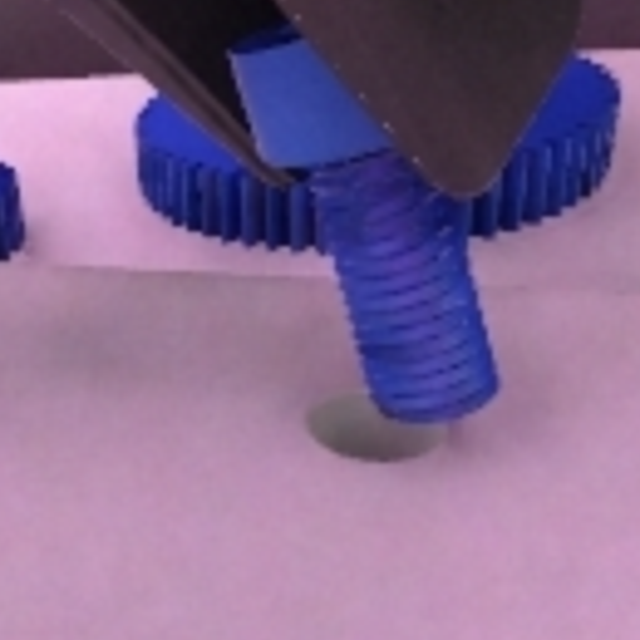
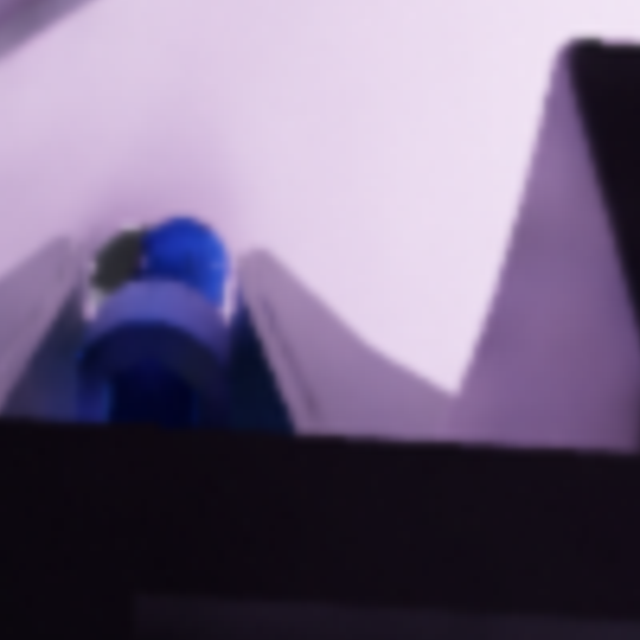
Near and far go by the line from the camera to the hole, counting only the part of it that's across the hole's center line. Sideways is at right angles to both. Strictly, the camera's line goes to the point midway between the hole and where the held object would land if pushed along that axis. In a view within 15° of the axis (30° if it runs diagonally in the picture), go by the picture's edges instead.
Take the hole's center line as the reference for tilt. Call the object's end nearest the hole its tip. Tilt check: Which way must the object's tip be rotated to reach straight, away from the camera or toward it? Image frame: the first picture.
The tip must be rotated 5° away from the camera.

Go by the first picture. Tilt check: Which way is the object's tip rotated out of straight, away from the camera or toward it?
The tip is rotated 5° toward the camera.

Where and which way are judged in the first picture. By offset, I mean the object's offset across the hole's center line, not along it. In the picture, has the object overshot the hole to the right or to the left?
It has overshot to the right.

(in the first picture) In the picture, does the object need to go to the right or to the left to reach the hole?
It needs to go to the left.

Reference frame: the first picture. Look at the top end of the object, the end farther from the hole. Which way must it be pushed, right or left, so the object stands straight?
Right

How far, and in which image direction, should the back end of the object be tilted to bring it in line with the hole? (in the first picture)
16° to the right

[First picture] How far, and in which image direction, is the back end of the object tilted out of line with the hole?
16° to the left
